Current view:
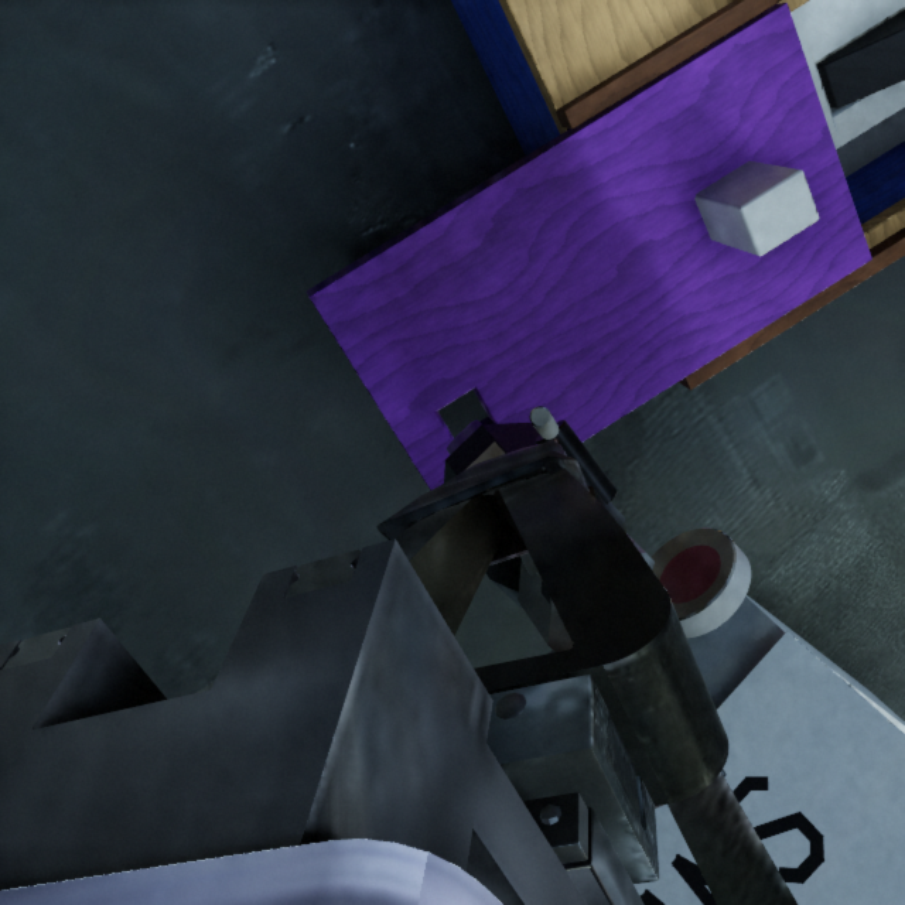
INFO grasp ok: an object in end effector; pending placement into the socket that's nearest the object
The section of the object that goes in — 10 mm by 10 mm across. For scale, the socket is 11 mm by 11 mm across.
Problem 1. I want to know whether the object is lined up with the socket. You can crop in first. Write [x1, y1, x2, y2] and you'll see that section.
[370, 330, 550, 510]
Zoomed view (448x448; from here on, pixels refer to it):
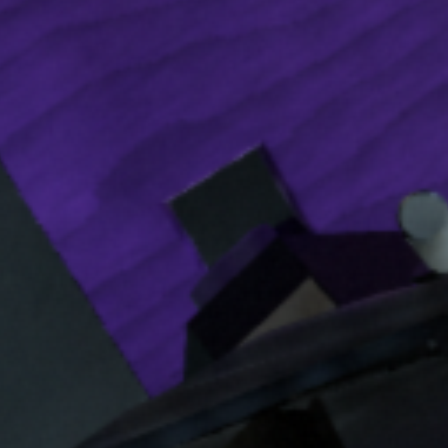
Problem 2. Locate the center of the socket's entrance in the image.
(241, 218)
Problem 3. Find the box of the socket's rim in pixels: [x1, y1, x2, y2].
[166, 144, 313, 291]
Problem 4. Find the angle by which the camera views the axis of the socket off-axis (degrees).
25°
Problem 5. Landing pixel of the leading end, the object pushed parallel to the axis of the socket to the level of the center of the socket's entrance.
(191, 207)
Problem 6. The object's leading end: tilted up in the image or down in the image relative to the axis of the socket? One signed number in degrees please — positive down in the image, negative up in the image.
0
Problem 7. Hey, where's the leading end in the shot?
(248, 277)
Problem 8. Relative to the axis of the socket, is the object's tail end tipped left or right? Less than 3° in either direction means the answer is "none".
none
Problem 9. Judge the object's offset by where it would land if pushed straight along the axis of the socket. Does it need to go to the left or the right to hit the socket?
right
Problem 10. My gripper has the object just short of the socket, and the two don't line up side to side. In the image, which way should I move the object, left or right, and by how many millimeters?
Right, 5.3 mm
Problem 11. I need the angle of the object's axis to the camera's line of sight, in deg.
26°
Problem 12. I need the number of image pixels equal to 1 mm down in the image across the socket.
9.0
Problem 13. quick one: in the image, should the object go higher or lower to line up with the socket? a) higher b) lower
b
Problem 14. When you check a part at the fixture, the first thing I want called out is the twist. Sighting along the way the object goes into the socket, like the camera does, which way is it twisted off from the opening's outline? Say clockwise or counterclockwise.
counterclockwise
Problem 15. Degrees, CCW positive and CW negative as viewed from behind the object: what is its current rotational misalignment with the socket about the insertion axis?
13°
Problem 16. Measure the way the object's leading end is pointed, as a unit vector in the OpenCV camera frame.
[-0.27, -0.35, 0.90]
